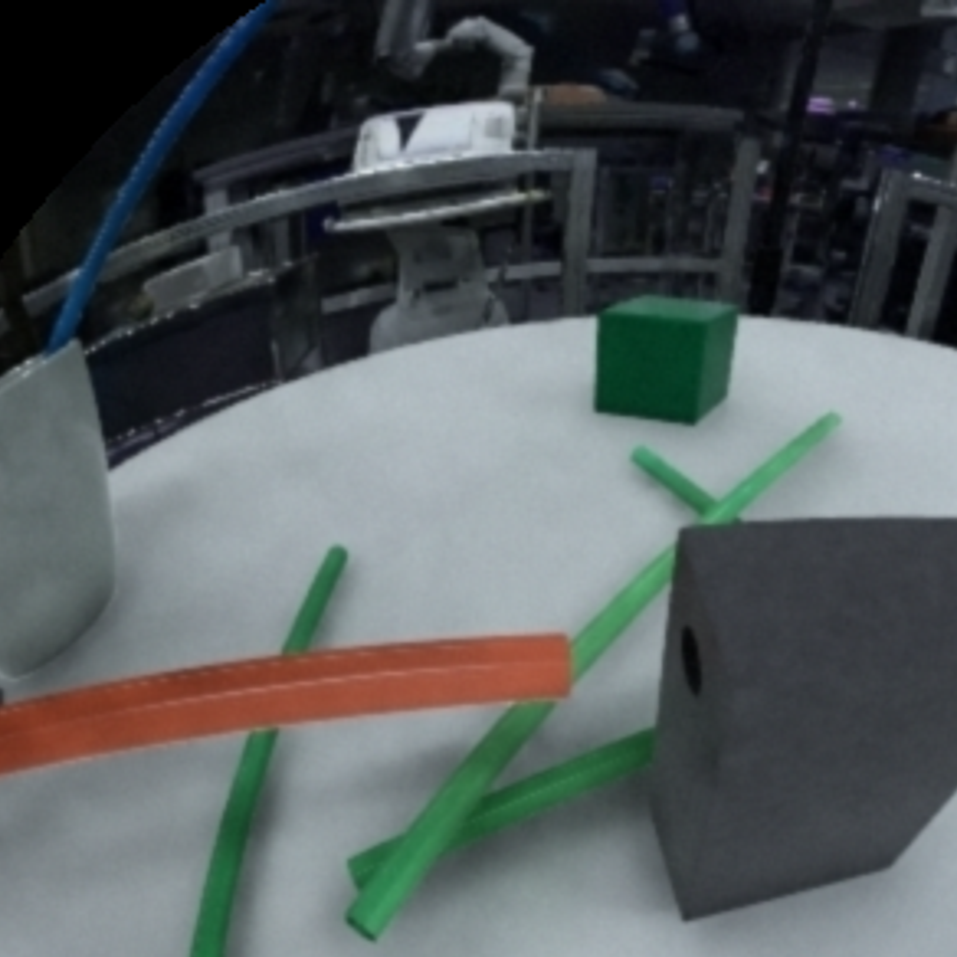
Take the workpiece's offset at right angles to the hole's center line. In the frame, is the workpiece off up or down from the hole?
up
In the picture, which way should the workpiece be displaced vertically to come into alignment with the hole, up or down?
Down
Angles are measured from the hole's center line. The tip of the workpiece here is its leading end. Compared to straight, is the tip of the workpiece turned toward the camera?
No
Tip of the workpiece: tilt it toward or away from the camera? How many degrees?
Toward, 10°
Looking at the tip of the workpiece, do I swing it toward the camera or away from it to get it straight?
Toward
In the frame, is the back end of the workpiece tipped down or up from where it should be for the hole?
up
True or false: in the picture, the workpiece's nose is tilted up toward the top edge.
False
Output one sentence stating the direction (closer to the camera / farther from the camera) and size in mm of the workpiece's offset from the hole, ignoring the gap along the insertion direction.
The workpiece is 2.6 mm farther from the camera.
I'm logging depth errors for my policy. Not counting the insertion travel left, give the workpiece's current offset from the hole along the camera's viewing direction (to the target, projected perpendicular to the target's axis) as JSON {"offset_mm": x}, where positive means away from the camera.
{"offset_mm": 2.6}
